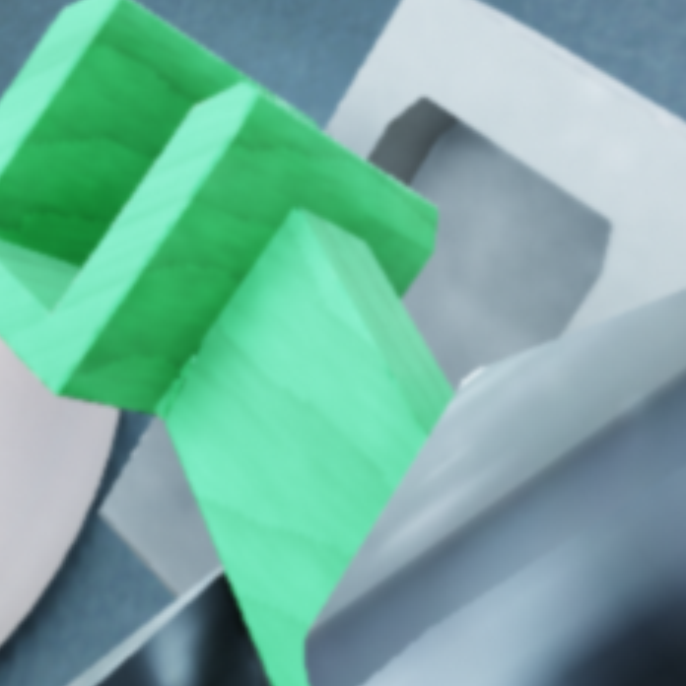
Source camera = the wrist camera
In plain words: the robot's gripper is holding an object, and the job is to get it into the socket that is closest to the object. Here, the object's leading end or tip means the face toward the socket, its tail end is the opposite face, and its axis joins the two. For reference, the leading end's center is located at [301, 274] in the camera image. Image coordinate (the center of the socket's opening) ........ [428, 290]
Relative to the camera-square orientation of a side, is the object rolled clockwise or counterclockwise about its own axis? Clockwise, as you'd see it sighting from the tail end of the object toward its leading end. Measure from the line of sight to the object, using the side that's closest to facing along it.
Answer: Clockwise

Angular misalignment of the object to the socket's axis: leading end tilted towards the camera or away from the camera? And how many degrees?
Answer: Away, 2 deg

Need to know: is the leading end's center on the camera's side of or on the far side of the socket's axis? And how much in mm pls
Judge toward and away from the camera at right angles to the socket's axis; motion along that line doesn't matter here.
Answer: Far side, 13 mm

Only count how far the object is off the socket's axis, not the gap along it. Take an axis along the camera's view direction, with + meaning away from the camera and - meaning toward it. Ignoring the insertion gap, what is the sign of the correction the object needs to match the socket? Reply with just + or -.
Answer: -

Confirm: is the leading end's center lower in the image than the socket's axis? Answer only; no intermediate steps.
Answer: No

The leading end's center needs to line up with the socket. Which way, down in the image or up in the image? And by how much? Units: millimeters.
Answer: Down, 1 mm

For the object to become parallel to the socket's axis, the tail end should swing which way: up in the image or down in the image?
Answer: Down

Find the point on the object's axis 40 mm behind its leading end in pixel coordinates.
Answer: [70, 171]

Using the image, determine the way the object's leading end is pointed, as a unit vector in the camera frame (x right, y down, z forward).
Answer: [0.48, 0.31, 0.82]

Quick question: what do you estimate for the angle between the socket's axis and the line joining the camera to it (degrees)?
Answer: 25 deg

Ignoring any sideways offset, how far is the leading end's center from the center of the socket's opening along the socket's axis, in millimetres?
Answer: 5 mm

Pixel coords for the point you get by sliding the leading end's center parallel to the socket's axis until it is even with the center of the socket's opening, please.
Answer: [323, 275]

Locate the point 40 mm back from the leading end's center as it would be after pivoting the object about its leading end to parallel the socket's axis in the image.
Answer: [48, 259]
